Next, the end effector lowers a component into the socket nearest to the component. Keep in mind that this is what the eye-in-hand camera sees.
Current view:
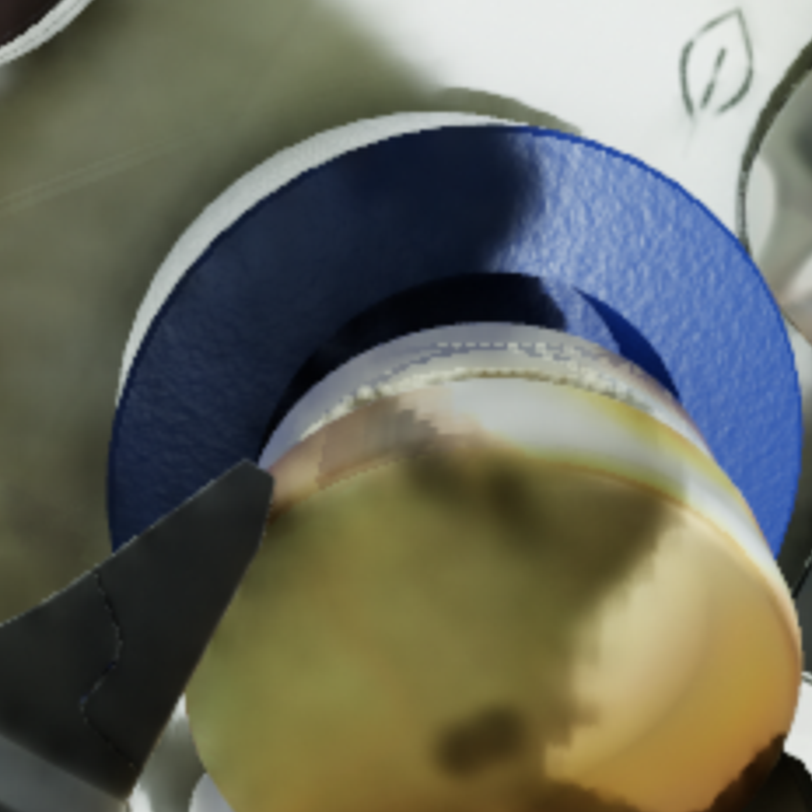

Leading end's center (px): (486, 547)
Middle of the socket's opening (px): (481, 497)
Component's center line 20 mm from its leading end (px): (491, 629)
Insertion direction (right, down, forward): [-0.23, -0.20, 0.95]
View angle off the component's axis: 31°
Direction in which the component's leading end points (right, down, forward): [0.00, -0.31, 0.95]
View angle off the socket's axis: 27°
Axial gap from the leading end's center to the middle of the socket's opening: 19 mm
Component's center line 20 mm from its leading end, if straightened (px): (528, 611)
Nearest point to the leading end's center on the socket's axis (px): (516, 545)
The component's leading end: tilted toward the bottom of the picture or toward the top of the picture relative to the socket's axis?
Up
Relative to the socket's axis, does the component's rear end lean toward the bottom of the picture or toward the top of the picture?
Down
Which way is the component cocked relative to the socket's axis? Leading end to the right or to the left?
Right
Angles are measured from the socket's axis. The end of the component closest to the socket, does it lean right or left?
It leans right.
